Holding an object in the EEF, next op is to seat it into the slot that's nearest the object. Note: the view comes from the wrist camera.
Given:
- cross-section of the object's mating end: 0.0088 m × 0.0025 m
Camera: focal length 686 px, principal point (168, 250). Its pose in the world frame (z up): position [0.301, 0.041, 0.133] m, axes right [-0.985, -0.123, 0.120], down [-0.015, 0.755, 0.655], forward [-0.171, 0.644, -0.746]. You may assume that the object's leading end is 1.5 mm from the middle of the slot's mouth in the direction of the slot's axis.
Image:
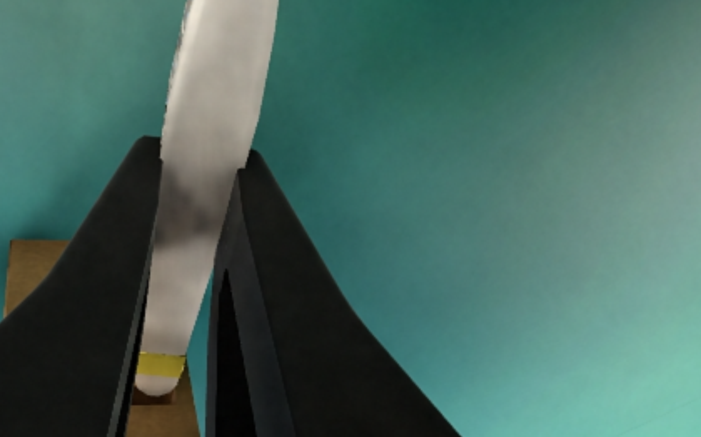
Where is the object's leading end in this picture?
(153, 390)

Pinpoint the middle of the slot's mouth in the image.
(148, 395)

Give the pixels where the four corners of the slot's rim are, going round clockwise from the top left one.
(120, 386), (174, 385), (177, 404), (122, 405)

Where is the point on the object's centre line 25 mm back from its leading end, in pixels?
(164, 333)

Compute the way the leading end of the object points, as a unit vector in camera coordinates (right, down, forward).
[-0.09, 0.56, 0.82]

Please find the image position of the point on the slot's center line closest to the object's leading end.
(149, 390)

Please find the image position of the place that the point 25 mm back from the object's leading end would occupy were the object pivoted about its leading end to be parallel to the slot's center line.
(169, 302)

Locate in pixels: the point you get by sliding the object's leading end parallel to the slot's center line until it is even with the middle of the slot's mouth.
(153, 395)

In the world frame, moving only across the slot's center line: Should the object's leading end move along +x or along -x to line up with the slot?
+x

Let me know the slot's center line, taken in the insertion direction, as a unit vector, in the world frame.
[0.00, 1.00, 0.00]

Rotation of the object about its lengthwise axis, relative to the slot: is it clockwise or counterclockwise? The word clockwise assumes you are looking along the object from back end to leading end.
Clockwise

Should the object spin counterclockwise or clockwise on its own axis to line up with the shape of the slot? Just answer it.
Counterclockwise

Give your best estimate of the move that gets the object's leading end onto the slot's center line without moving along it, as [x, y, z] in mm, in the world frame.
[0.8, 0.0, -0.1]

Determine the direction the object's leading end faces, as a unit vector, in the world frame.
[-0.06, 0.96, -0.26]

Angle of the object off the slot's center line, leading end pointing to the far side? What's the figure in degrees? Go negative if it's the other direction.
15

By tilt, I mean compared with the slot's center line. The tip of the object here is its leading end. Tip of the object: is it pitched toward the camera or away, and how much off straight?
Away, 15°

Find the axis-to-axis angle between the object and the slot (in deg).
15
